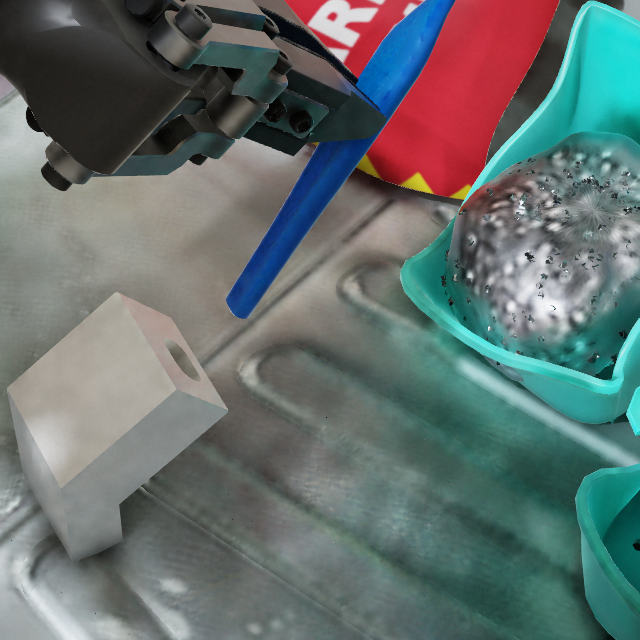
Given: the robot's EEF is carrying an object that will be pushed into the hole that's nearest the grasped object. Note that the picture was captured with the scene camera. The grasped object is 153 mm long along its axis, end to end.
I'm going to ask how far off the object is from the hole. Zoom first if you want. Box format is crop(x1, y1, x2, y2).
crop(150, 200, 400, 450)
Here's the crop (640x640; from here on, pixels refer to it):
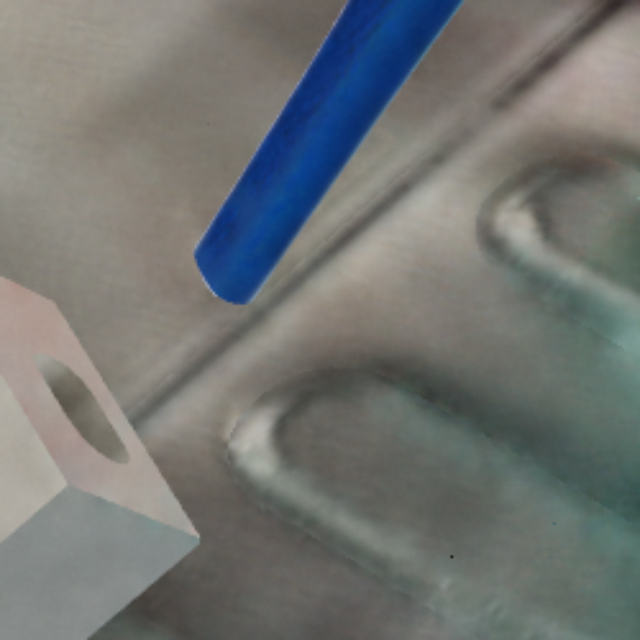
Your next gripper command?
Tilt the object's rear end 13° down in the image and 24° away from the camera, pivoting on its leading end. Then guide it straight in.
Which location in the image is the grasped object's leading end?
[218, 283]
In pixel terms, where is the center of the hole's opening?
[81, 408]
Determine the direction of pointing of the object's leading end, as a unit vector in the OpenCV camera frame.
[-0.46, 0.67, 0.58]
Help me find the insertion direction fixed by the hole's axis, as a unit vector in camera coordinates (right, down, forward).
[-0.75, 0.63, 0.20]
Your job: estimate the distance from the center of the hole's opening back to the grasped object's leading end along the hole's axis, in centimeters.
2.10 cm
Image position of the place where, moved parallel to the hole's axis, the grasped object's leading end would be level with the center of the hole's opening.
[77, 404]
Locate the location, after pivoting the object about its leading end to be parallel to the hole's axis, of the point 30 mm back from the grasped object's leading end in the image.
[424, 105]
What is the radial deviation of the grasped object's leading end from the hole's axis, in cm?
0.07 cm
